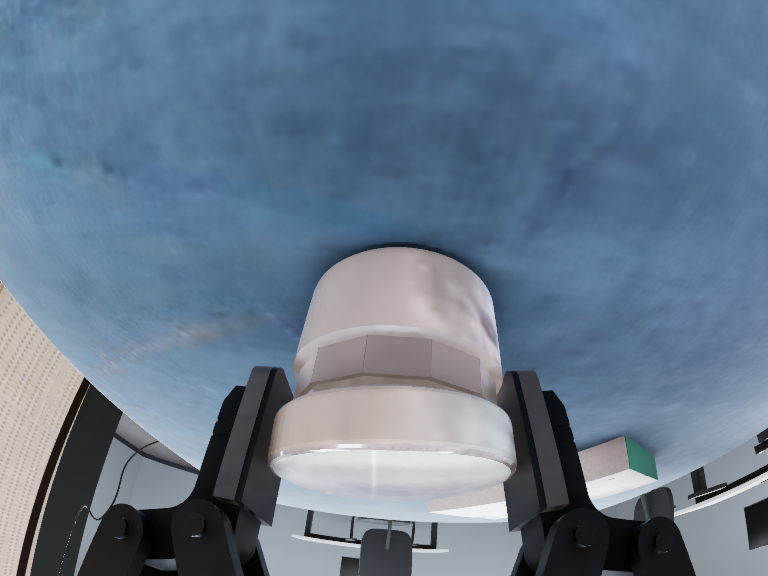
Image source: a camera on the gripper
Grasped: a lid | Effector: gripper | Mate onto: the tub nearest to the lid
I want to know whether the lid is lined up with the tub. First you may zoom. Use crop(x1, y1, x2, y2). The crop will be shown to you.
crop(220, 210, 580, 570)
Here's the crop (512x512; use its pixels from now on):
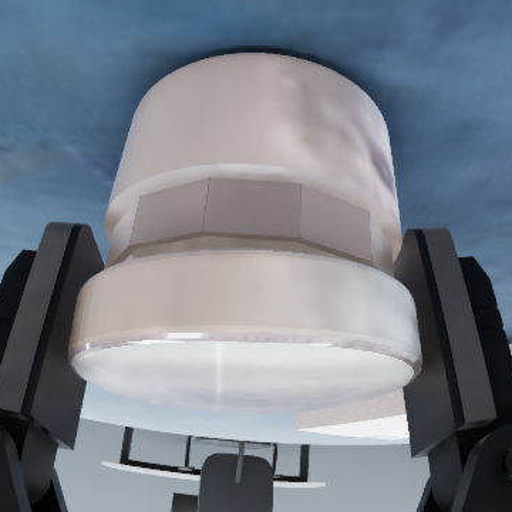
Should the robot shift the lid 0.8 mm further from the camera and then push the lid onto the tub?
Not yet. Swing the lid's back end 3.1° to the left, pivoting on its leading end. Then make that move, and slide it straight on.
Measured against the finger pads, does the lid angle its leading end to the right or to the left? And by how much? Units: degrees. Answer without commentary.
0.1° left
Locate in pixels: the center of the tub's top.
[247, 300]
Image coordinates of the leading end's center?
[245, 320]
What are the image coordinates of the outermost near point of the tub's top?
[253, 231]
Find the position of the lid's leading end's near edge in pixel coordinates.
[251, 244]
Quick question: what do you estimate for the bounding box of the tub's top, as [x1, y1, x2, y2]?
[103, 232, 393, 342]
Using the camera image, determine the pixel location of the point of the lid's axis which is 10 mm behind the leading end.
[244, 374]
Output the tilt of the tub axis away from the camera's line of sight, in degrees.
68.7
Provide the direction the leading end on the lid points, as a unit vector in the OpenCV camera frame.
[0.03, -0.74, 0.68]
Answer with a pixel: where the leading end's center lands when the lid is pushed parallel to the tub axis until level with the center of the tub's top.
[247, 299]
